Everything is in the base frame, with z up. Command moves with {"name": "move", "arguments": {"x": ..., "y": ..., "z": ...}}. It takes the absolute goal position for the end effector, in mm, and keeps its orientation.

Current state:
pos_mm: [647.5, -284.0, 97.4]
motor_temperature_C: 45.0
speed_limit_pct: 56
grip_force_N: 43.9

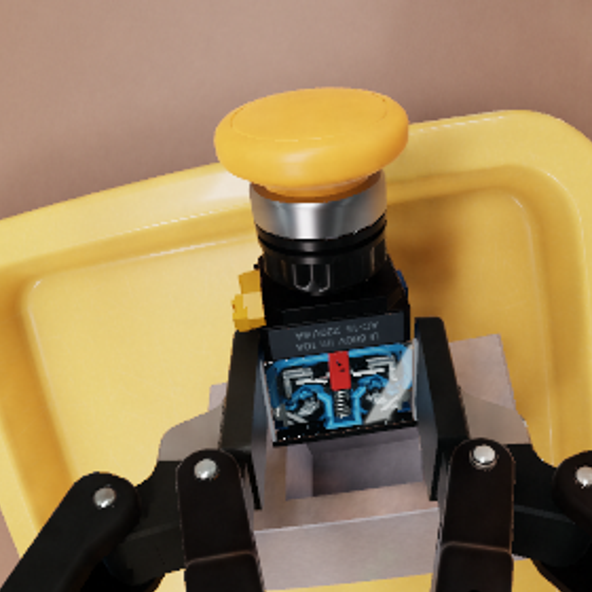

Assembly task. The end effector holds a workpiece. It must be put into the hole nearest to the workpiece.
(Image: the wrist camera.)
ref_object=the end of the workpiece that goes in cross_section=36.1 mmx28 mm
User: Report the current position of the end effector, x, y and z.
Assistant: [647.5, -284.0, 97.4]
